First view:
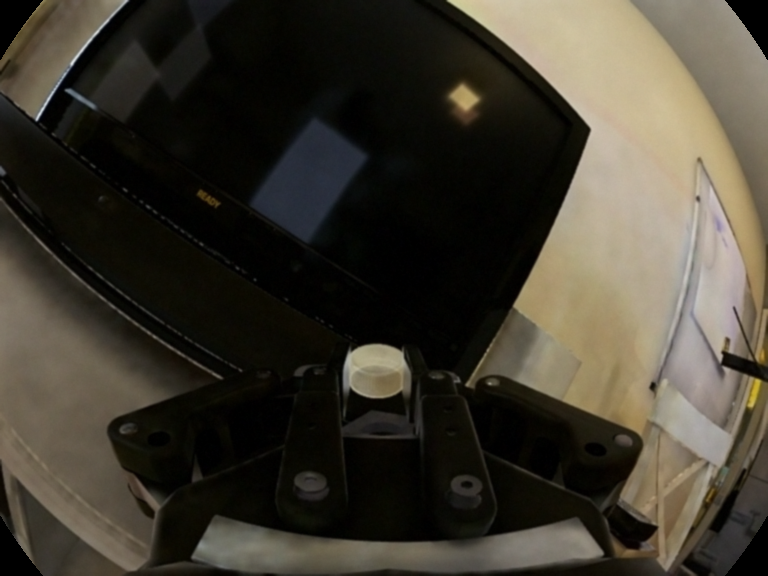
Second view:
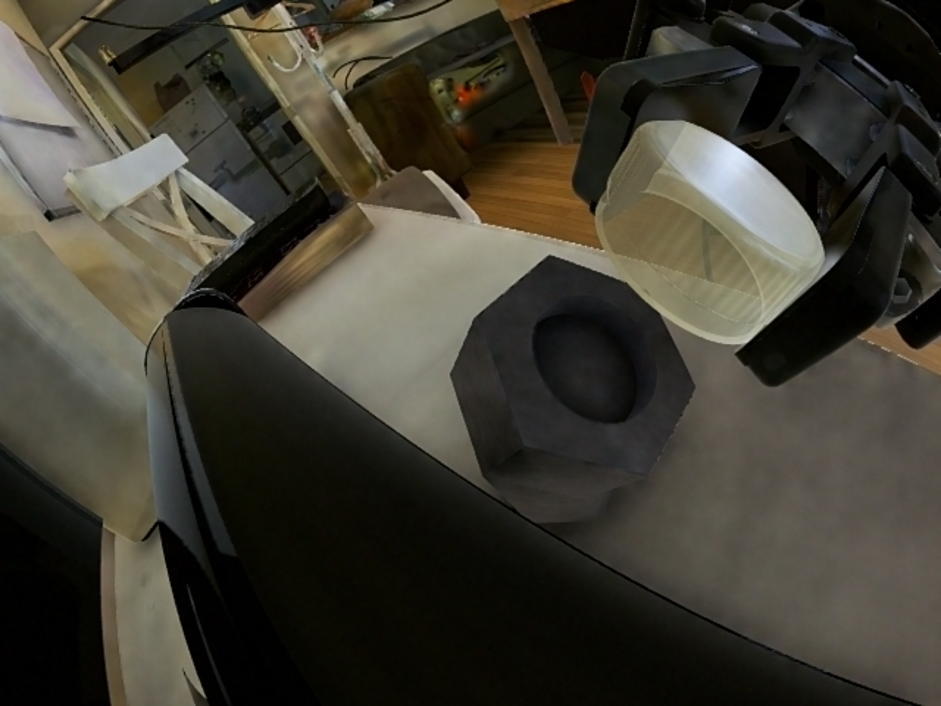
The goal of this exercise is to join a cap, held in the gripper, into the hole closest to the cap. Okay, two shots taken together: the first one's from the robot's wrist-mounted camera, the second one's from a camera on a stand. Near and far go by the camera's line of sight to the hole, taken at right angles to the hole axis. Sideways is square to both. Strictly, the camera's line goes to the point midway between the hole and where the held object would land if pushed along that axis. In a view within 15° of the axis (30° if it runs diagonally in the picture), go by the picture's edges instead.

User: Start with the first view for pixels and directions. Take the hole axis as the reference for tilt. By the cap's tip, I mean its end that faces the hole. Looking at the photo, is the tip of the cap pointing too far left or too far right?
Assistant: It's pointing too far left.
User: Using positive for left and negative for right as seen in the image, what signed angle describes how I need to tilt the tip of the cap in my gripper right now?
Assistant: -5.0°
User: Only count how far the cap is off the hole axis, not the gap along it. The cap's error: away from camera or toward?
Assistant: Away from the camera.
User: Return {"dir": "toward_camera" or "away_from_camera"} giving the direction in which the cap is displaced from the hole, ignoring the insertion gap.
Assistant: {"dir": "away_from_camera"}
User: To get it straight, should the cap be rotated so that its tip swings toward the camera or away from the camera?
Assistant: Toward the camera
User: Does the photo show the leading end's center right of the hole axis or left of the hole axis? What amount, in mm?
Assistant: 1 mm right
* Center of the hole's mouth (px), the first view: (380, 440)
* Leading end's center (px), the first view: (376, 380)
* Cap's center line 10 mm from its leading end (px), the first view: (377, 363)
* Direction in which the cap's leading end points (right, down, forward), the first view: [-0.04, 0.94, 0.34]
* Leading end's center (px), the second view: (687, 256)
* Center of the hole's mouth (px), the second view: (598, 354)
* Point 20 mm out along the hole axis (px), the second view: (654, 300)
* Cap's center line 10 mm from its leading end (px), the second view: (729, 198)
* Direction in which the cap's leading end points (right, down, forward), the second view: [-0.18, 0.52, 0.83]
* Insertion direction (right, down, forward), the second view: [-0.22, 0.45, 0.87]
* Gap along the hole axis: 35 mm
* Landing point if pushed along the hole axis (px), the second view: (576, 370)
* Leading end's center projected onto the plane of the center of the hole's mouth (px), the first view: (381, 431)
